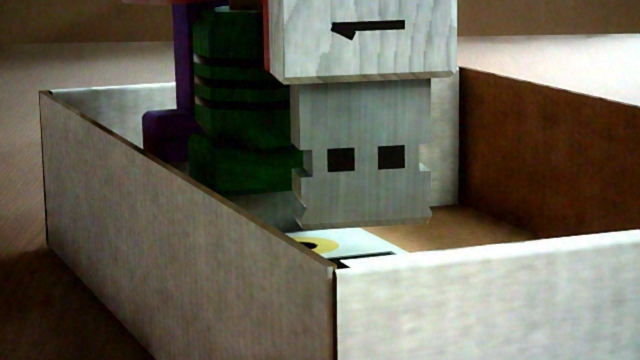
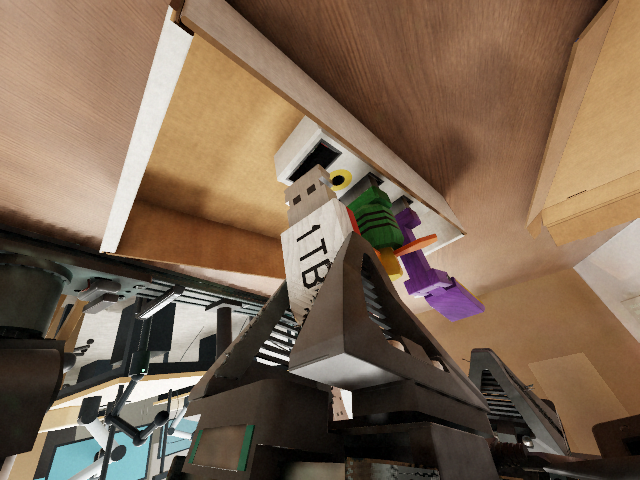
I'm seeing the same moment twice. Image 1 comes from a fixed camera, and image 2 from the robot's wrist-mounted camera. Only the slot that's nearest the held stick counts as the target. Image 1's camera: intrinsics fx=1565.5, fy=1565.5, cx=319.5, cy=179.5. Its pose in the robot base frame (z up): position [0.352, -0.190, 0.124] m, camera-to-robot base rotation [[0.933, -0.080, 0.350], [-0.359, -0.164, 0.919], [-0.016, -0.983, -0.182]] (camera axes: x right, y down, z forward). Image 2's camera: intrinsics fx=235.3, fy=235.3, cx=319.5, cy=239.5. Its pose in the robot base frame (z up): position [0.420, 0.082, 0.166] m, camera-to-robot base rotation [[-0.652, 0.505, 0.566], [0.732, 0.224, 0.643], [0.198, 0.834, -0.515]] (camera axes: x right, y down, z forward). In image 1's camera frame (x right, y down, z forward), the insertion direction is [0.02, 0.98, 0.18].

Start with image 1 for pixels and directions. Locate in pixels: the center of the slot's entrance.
[332, 267]
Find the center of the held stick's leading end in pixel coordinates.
[361, 222]
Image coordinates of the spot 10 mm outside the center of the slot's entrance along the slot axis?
[331, 230]
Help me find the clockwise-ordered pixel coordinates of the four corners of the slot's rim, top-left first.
[250, 267], [387, 253], [415, 267], [273, 283]
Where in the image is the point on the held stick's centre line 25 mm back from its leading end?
[360, 127]
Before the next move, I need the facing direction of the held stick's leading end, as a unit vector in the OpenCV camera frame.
[0.02, 0.98, 0.19]
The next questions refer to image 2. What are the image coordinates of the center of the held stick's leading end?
[305, 180]
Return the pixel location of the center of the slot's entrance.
[313, 166]
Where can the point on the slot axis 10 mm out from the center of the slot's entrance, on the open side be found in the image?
[315, 175]
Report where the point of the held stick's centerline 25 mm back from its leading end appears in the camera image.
[311, 206]
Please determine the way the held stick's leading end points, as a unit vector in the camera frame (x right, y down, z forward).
[-0.19, -0.83, 0.52]
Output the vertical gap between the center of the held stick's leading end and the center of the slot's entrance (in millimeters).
12.3
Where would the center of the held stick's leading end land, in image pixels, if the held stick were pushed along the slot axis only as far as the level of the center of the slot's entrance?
[303, 169]
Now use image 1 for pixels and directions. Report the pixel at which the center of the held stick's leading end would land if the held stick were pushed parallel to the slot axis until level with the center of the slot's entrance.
[362, 269]
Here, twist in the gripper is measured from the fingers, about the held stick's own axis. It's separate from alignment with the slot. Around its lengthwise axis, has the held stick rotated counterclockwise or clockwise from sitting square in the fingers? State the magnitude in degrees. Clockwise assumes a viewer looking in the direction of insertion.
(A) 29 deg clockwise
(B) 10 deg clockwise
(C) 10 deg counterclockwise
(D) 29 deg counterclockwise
B
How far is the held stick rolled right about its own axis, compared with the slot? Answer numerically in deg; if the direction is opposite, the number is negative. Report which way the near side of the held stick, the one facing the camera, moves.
-10
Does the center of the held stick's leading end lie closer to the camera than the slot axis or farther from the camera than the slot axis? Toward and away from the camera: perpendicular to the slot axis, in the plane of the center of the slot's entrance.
closer
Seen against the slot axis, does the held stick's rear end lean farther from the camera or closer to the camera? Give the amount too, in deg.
1 deg closer
